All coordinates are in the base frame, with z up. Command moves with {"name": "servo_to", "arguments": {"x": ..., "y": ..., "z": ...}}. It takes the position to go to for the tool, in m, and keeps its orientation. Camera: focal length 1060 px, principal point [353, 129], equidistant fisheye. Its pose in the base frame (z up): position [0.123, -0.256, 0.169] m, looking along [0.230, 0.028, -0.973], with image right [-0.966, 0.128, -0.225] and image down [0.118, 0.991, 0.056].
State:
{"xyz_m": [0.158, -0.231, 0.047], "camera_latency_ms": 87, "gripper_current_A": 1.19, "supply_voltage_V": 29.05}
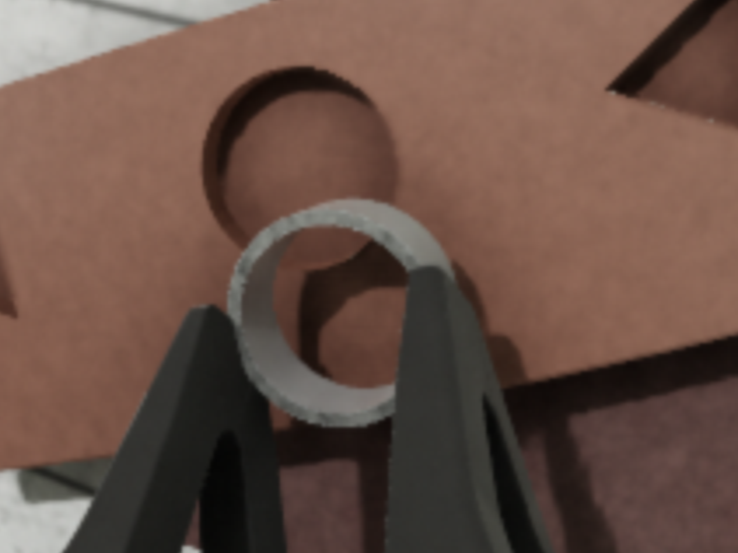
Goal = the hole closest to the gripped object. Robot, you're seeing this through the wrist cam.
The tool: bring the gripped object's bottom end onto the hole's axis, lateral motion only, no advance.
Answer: {"name": "servo_to", "arguments": {"x": 0.167, "y": -0.248, "z": 0.047}}

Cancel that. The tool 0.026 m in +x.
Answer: {"name": "servo_to", "arguments": {"x": 0.184, "y": -0.231, "z": 0.047}}
